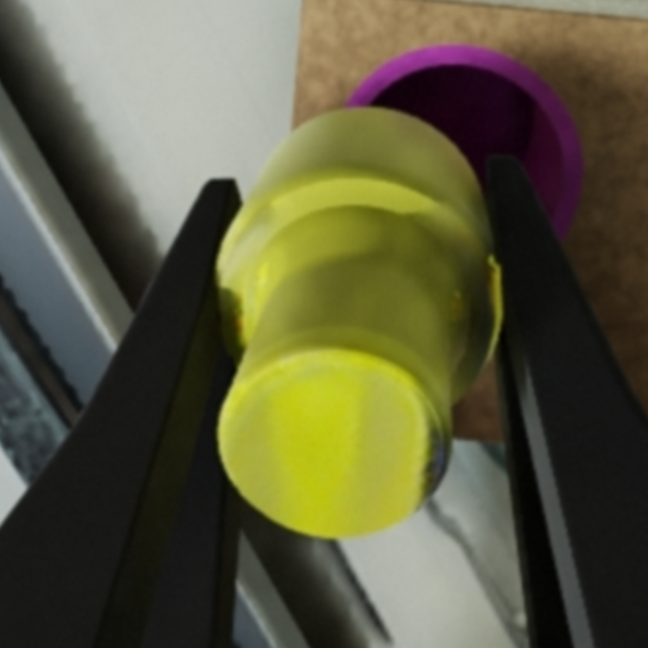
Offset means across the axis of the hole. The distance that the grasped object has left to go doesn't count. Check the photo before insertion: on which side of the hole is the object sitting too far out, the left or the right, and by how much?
The left, 11 mm

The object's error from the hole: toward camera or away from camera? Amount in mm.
Away from camera, 1 mm.

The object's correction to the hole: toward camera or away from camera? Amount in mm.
Toward camera, 1 mm.

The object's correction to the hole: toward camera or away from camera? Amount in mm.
Toward camera, 1 mm.
